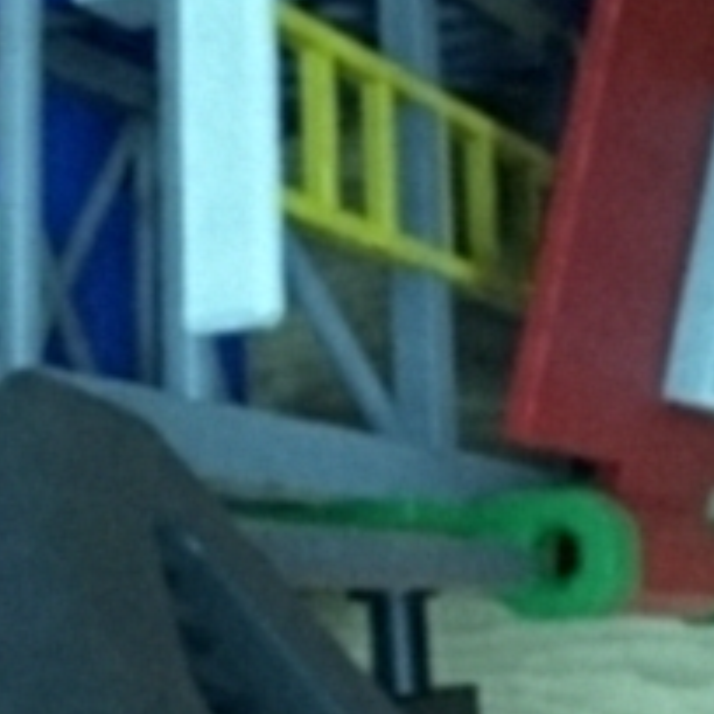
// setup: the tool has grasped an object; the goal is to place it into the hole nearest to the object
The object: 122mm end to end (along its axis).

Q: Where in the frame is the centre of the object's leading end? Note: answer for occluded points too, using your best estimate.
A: (528, 566)
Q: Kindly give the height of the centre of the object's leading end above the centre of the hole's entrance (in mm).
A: 2.0
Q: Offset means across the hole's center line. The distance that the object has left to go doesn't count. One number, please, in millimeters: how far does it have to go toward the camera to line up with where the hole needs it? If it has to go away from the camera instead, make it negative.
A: +1.9 mm
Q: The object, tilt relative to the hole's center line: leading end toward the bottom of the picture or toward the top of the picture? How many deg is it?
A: 1° up
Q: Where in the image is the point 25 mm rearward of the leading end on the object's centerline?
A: (442, 562)
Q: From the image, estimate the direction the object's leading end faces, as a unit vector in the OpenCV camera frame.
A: [0.48, 0.15, 0.87]
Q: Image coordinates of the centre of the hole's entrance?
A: (549, 554)
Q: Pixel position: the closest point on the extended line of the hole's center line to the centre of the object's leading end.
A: (543, 554)
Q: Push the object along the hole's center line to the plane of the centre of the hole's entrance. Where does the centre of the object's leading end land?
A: (534, 567)
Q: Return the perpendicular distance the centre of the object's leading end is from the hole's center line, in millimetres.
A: 2.5
